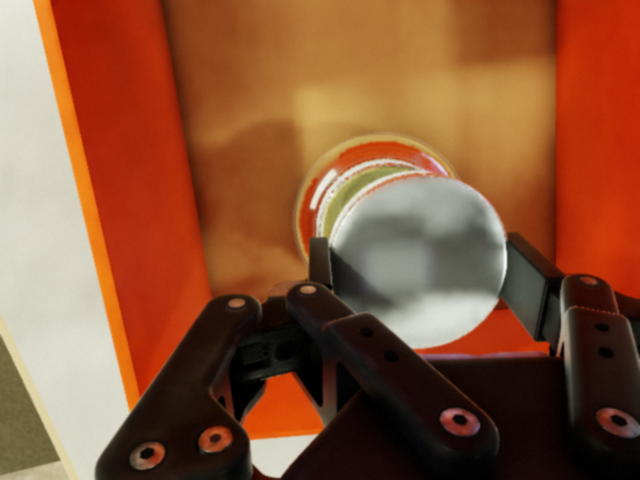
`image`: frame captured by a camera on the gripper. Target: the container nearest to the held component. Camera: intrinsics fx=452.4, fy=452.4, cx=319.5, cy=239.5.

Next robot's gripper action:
Move the held component 6.7 mm left and 4.1 mm up in the image. Then guide it straight on.
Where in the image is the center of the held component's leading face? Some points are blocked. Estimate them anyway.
(412, 256)
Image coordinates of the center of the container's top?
(387, 233)
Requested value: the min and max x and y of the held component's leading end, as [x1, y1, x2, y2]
[327, 170, 497, 335]
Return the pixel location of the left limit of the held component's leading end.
(327, 256)
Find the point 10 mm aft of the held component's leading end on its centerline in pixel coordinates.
(417, 262)
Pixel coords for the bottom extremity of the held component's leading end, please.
(409, 336)
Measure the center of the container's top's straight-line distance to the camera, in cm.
19.2 cm
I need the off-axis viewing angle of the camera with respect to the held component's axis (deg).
17 deg
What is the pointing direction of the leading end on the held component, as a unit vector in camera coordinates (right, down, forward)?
[0.01, -0.19, 0.98]
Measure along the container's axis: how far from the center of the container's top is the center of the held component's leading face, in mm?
Unclear from nearly end-on: probably 5 to 26 mm. A look from the side would settle it.
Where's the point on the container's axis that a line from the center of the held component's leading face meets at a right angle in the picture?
(394, 245)
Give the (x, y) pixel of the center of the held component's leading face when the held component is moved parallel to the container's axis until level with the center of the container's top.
(403, 243)
